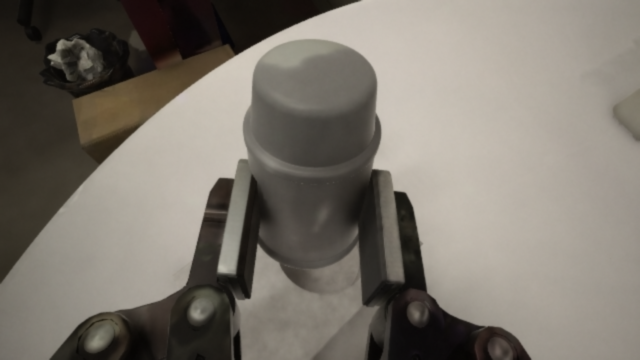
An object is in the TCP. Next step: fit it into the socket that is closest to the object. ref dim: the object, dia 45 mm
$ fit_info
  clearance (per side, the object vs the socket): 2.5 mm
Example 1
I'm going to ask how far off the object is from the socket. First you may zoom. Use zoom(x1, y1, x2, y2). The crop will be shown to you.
zoom(190, 40, 510, 360)
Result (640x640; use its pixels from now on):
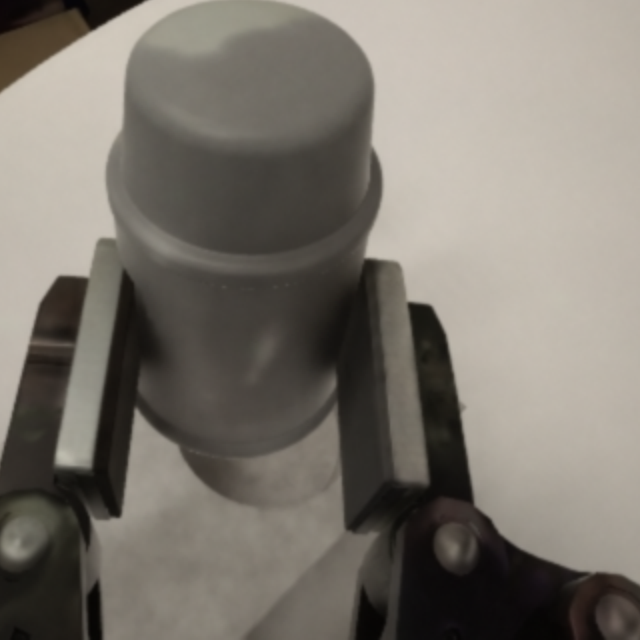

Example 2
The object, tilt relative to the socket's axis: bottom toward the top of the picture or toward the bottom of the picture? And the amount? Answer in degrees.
Down, 10°

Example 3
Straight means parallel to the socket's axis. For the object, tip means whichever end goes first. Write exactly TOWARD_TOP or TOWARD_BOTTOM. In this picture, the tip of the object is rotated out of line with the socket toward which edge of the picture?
TOWARD_BOTTOM

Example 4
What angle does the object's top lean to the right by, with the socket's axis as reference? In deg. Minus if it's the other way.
1

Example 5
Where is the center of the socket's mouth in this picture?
(267, 405)

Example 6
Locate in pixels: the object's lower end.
(234, 353)

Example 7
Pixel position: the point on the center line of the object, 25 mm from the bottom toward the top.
(241, 281)

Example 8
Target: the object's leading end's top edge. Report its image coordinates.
(235, 265)

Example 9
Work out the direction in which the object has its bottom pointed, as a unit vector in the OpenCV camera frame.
[-0.07, 0.59, 0.81]

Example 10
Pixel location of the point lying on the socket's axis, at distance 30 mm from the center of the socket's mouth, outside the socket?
(277, 370)

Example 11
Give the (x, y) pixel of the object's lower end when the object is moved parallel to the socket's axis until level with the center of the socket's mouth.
(231, 402)
